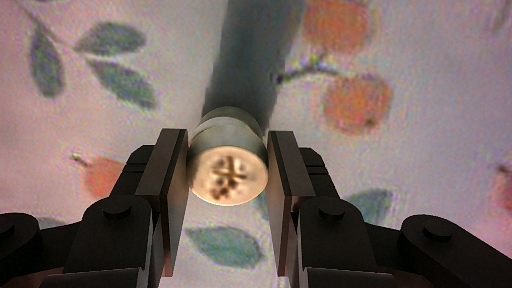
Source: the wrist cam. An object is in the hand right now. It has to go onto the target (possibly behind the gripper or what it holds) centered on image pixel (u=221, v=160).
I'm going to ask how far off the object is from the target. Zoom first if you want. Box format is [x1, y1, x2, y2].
[100, 50, 300, 250]
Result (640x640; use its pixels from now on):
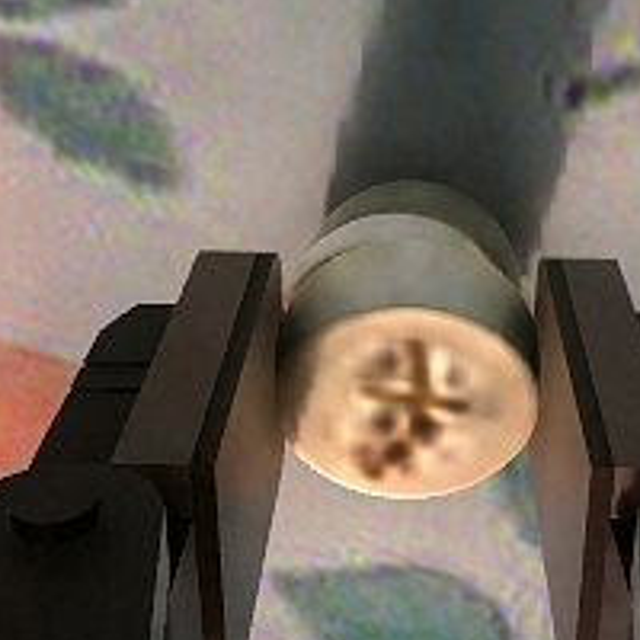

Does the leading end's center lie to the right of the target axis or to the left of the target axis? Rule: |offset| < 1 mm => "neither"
Right

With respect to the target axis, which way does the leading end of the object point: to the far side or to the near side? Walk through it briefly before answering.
Leading end at (408, 338)
10 mm back along its center line: (408, 408)
If it were straight, that would be at (397, 381)
The difference has a component of 25.3 px to the far side
At about 10.26 px/mm, that's 25.3 / 10.26 = 2.5 mm
Its back end leans asin(2.5 / 10) = 14° that way, so its leading end points to the near side
So: Near side

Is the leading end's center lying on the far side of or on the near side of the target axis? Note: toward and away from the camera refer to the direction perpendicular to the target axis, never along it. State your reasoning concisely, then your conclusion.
Leading end at (408, 338), target at (389, 352)
Gap along the axis ≈ 7.1 mm
Pushed straight on, it lands at (415, 310)
Its miss has a component of 47.2 px to the near side
Scale that way ≈ 9.14 px/mm
Offset = 47.2 / 9.14 = 5.2 mm
So: Near side

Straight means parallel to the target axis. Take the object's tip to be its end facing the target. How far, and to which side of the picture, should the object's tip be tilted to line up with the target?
9° to the right
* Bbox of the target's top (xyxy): [273, 242, 507, 457]
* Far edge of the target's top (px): (362, 453)
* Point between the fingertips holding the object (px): (408, 384)
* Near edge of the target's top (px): (418, 244)
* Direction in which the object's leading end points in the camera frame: [-0.05, -0.60, 0.80]
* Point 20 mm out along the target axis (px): (363, 443)
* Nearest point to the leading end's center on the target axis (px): (381, 381)
